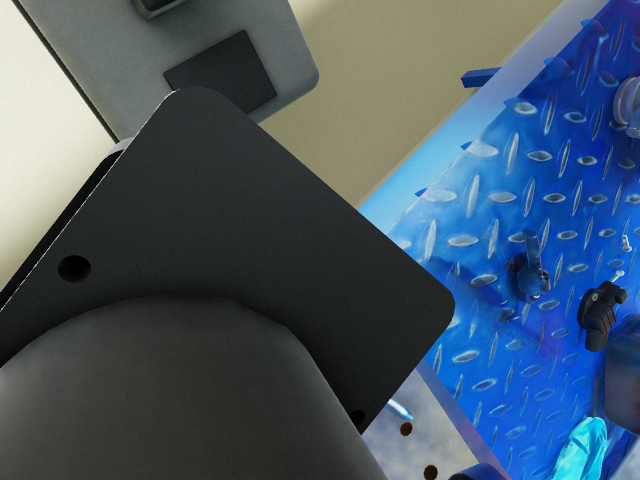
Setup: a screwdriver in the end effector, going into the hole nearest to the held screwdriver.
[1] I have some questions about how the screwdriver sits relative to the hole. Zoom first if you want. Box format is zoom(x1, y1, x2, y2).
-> zoom(350, 380, 450, 480)
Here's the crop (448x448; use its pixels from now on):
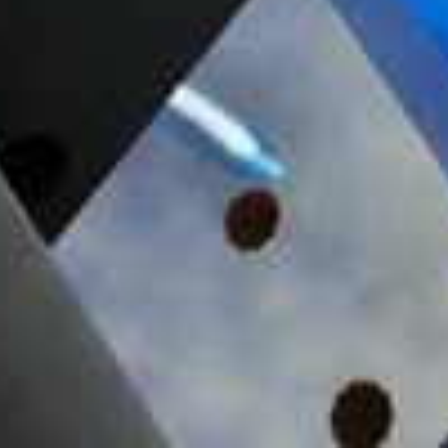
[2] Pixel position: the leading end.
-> (277, 172)
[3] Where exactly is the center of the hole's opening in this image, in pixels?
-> (251, 219)
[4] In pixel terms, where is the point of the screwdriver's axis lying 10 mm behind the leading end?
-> (217, 134)
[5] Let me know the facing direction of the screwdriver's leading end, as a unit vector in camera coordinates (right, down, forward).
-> [0.73, 0.57, 0.37]
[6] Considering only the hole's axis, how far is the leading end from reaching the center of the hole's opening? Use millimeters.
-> 5 mm
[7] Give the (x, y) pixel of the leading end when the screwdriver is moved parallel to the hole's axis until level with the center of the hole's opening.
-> (300, 186)
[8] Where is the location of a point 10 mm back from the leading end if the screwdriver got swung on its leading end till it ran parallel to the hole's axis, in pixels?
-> (227, 142)
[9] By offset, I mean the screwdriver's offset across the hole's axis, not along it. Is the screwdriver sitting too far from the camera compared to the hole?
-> No
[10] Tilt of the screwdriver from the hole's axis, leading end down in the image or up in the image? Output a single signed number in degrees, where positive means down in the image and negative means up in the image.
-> 1
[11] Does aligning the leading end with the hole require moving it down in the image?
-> yes
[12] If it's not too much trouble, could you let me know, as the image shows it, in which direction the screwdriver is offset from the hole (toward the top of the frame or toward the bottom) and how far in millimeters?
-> Toward the top of the frame, 6 mm
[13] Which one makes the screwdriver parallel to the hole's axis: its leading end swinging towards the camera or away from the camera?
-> away
